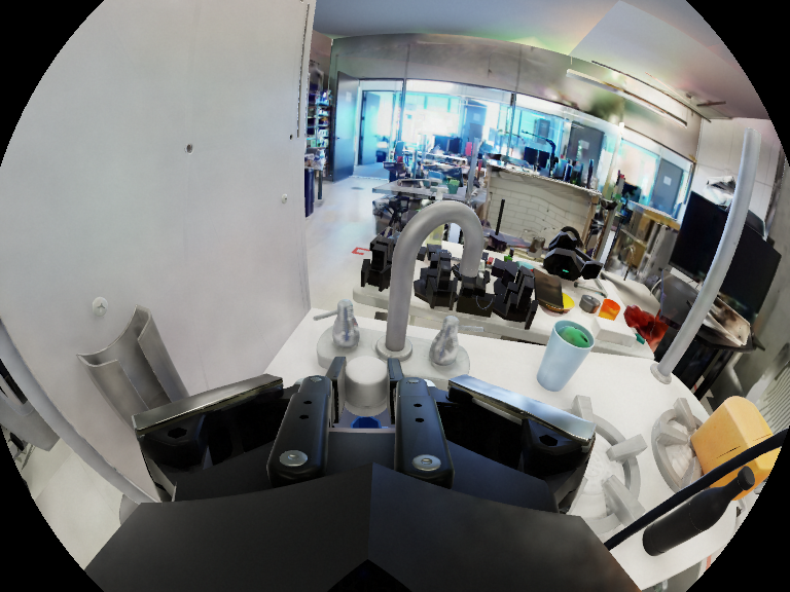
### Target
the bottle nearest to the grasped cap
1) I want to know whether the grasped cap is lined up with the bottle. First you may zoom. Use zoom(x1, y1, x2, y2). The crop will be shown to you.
zoom(310, 310, 440, 440)
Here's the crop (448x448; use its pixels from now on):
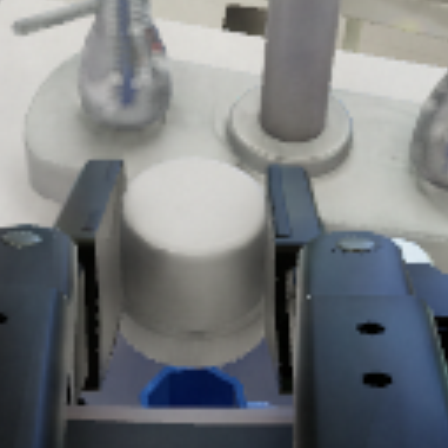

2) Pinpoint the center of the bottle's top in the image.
[193, 405]

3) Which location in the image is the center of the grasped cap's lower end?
[193, 306]

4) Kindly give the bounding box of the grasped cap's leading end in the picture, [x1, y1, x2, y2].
[113, 250, 272, 369]

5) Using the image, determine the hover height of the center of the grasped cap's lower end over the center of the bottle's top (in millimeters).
28.5

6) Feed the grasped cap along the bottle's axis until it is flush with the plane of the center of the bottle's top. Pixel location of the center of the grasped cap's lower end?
[192, 402]

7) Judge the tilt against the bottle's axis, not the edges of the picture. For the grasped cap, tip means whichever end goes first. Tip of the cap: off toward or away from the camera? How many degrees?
Toward, 3°

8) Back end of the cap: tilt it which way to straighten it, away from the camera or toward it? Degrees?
Toward the camera, 3°
